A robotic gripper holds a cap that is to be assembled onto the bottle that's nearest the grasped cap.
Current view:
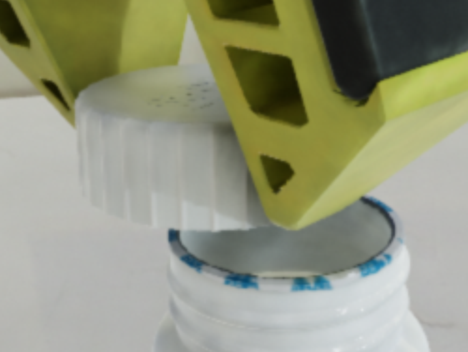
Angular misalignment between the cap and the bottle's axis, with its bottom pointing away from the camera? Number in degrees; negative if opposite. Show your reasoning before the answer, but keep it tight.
If it were straight, the cap would be seen about 68° from end-on
It's seen about 70° from end-on
Its tail end leans 70 - 68 = 2° away from the camera, so its bottom points toward the camera
Answer: -2

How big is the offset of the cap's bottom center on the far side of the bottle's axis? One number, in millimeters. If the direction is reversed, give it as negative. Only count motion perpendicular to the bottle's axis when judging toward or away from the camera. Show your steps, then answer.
Bottom at (209, 180), bottle at (283, 224)
Gap along the axis ≈ 4.2 mm
Pushed straight on, it lands at (211, 203)
Its miss has a component of 23.5 px away from the camera
Scale that way ≈ 2.68 px/mm
Offset = 23.5 / 2.68 = 8.8 mm
Answer: 8.8

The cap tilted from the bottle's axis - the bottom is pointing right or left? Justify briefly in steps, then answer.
Bottom at (209, 180)
10 mm back along its center line: (208, 120)
If it were straight, that would be at (206, 121)
The difference has a component of 2.4 px right
At about 6.34 px/mm, that's 2.4 / 6.34 = 0.4 mm
Its tail end leans asin(0.4 / 10) = 2° that way, so its bottom points left
Answer: left

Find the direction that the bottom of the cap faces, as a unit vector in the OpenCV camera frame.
[0.04, 0.95, 0.30]
